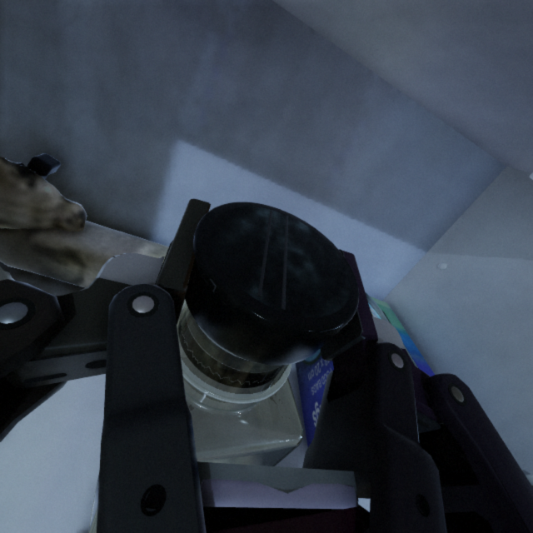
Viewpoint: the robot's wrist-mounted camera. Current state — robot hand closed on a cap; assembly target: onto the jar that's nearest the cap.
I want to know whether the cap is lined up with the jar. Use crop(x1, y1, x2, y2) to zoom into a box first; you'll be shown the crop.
crop(120, 230, 350, 460)
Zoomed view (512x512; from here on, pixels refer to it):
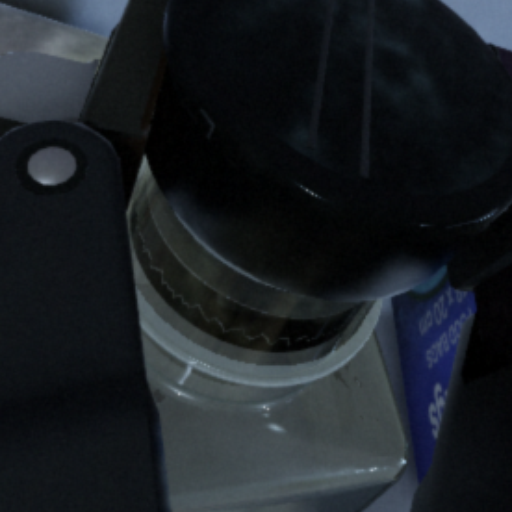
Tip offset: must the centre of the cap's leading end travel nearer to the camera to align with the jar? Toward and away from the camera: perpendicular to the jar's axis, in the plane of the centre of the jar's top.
no
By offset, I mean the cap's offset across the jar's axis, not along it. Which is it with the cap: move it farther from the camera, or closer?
Move it farther from the camera, 3.7 mm.
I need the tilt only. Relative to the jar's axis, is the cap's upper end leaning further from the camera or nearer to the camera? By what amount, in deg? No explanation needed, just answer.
nearer, 10 deg
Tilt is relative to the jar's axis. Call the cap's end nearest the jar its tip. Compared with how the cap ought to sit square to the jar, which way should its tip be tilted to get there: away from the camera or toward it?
Toward it
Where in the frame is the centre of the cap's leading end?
[315, 136]
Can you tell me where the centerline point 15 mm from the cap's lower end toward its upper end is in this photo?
[354, 72]
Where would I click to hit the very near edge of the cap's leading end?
[237, 271]
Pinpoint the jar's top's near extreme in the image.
[230, 278]
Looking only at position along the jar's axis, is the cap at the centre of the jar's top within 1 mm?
no
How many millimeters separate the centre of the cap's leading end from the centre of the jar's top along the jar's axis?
13.7 mm
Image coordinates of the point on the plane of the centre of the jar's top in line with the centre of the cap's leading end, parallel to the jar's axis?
[282, 193]
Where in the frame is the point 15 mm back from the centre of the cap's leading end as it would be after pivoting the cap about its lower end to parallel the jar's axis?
[357, 63]
